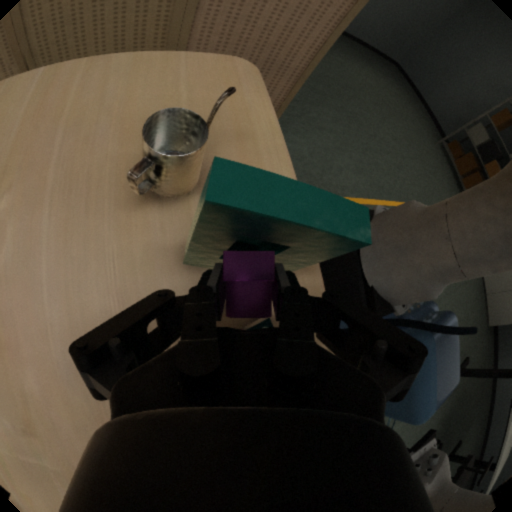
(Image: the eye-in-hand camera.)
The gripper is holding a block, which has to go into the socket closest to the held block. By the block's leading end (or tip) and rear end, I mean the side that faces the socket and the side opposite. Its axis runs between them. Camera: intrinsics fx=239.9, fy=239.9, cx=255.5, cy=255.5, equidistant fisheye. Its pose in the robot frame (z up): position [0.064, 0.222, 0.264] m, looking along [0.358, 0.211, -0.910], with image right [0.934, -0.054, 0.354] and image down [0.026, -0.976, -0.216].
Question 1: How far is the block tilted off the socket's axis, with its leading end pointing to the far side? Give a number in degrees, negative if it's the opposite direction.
-5

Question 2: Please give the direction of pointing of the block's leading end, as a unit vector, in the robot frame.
[0.04, 1.00, 0.06]

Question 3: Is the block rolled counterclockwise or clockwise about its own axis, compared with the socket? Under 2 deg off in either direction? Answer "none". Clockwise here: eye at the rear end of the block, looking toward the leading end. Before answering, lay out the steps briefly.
Across its leading end, its midline runs from (227, 259) to (270, 259)
Matched to the socket, that would run from (228, 258) to (268, 260)
So it's rolled about 19° counterclockwise
Answer: counterclockwise

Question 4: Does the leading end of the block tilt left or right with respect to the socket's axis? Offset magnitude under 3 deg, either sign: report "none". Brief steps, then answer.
Leading end at (249, 259)
30 mm back along its center line: (248, 301)
If it were straight, that would be at (244, 301)
The difference has a component of 4.2 px right
At about 1.44 px/mm, that's 4.2 / 1.44 = 2.9 mm
Its rear end leans asin(2.9 / 30) = 6° that way, so its leading end points left
Answer: left

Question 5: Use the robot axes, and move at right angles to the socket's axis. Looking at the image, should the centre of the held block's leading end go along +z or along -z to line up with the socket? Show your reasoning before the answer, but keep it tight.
Move right ≈ 0.2 mm, along [0.94, -0.15, 0.31]
Move to the far side ≈ 12.3 mm, along [0.30, -0.05, -0.95]
z: 0.2 × 0.31 + 12.3 × -0.95 = -11.6 mm
Answer: -z

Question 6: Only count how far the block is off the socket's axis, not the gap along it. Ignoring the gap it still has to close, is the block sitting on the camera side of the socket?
Yes

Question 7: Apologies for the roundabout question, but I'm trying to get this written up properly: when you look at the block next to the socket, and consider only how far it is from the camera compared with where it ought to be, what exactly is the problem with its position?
It's too close to the camera

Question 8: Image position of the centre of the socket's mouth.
(249, 253)

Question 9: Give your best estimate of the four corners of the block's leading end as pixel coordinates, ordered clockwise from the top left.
(223, 250), (274, 250), (267, 265), (231, 265)

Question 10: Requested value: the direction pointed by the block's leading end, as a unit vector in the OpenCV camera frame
[0.00, -0.99, 0.17]

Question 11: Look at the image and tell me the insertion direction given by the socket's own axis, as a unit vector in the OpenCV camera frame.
[0.09, -0.96, 0.26]

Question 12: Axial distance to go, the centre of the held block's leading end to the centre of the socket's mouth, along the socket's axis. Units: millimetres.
7.7 mm

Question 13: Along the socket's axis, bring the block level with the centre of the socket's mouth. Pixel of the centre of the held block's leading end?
(250, 248)
